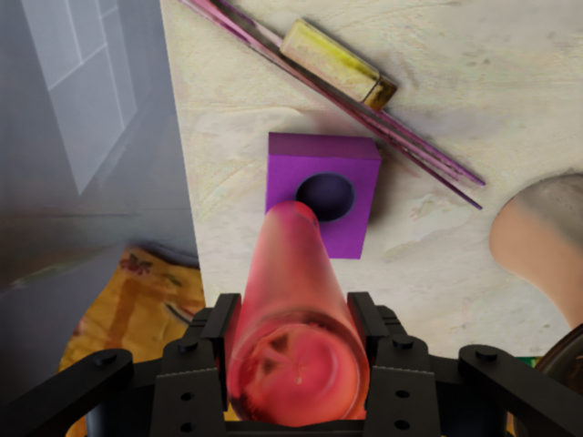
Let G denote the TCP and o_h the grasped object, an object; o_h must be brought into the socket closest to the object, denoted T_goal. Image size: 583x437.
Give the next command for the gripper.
Swing the object's back end 25° farther from the camera, pivoting on its leading end. Shift the object 25.0 mm right and 14.0 mm closer to the camera. Then push it straight in.
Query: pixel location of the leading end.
(290, 227)
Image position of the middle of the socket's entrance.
(325, 198)
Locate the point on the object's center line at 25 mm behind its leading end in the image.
(291, 235)
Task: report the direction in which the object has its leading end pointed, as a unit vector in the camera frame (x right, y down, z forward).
[-0.02, -0.18, 0.98]
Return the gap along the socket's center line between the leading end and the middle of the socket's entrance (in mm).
8.5
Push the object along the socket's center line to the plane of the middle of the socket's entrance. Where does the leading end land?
(290, 220)
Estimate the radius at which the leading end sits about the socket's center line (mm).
28.7
